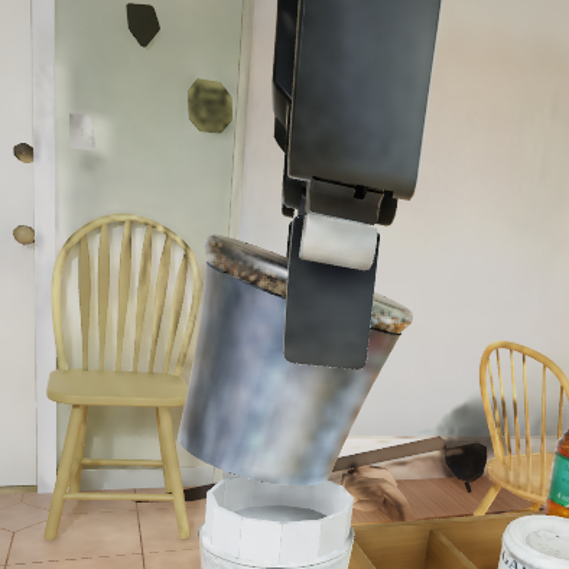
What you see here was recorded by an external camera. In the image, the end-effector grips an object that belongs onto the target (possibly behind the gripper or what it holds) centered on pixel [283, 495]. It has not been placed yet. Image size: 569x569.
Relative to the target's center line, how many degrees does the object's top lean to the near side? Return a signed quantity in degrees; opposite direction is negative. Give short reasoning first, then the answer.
If it were straight, the object would be seen about 71° from end-on
It's seen about 72° from end-on
Its top leans 72 - 71 = 1° to the far side, so its leading end points to the near side
=> -1
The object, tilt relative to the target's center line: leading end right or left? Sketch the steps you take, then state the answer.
Leading end at [257, 454]
30 mm back along its center line: [285, 370]
If it were straight, that would be at [264, 365]
The difference has a component of 21.4 px right
At about 3.36 px/mm, that's 21.4 / 3.36 = 6.4 mm
Its top leans asin(6.4 / 30) = 12° that way, so its leading end points left
=> Left
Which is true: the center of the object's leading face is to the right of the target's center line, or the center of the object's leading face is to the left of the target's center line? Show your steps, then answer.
Leading end at [257, 454], target at [283, 495]
Gap along the axis ≈ 8.9 mm
Pushed straight on, it lands at [255, 480]
Its miss has a component of 29.3 px left
Scale that way ≈ 3.28 px/mm
Offset = 29.3 / 3.28 = 8.9 mm
=> Left
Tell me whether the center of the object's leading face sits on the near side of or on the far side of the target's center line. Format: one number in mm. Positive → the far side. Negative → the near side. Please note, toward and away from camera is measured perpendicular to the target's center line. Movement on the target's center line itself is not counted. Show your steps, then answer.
Leading end at [257, 454], target at [283, 495]
Gap along the axis ≈ 8.9 mm
Pushed straight on, it lands at [255, 480]
Its miss has a component of 13.9 px to the far side
Scale that way ≈ 1.14 px/mm
Offset = 13.9 / 1.14 = 12.2 mm
=> 12.2
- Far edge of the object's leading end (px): [260, 434]
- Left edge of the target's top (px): [207, 492]
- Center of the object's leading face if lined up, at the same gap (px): [285, 469]
